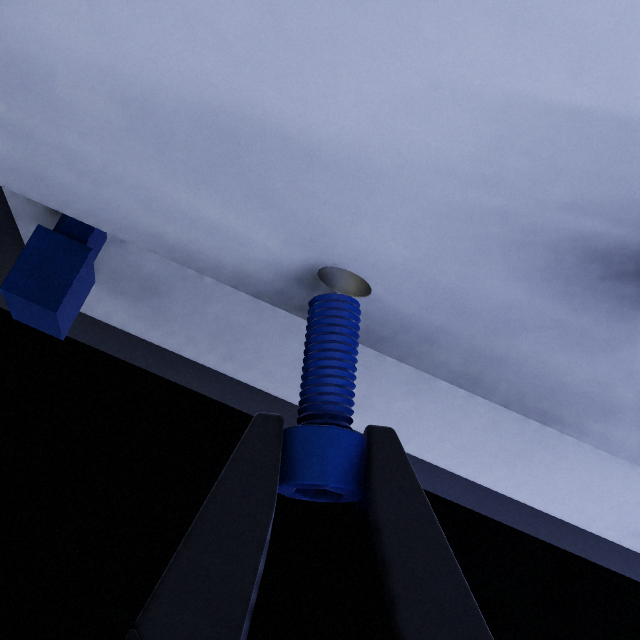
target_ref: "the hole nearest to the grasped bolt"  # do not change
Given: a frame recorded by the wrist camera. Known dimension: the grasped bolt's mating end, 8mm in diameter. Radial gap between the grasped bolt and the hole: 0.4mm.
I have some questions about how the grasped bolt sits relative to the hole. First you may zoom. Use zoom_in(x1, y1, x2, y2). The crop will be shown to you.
zoom_in(70, 130, 440, 500)
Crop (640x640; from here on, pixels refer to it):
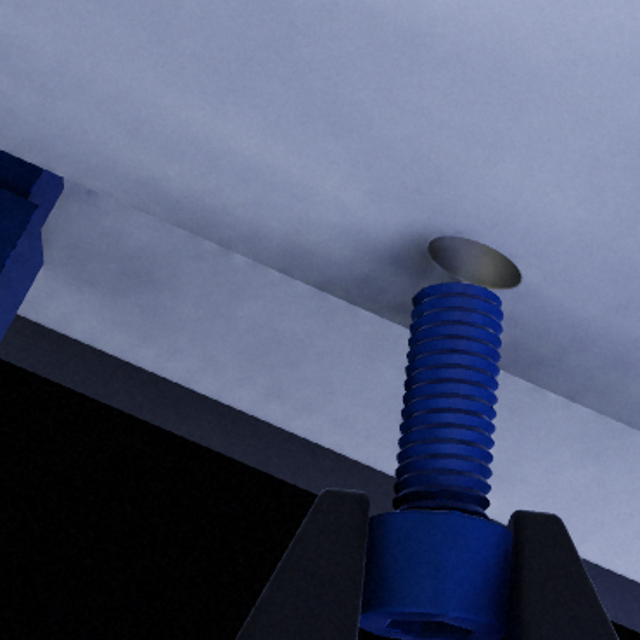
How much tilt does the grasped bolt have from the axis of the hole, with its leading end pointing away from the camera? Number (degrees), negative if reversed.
3
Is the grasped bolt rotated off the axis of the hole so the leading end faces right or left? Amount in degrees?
left, 16 degrees
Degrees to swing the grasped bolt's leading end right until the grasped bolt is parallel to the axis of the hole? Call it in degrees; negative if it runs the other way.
16
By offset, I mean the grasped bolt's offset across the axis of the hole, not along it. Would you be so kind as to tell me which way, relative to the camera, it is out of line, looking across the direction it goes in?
Toward the camera
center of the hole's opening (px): (473, 264)
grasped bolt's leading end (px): (458, 302)
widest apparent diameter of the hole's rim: 96 px
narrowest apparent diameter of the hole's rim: 41 px
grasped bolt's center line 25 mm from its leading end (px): (434, 586)
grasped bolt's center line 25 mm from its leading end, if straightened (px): (351, 567)
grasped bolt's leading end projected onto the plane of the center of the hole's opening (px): (481, 244)
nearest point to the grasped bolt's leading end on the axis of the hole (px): (451, 320)
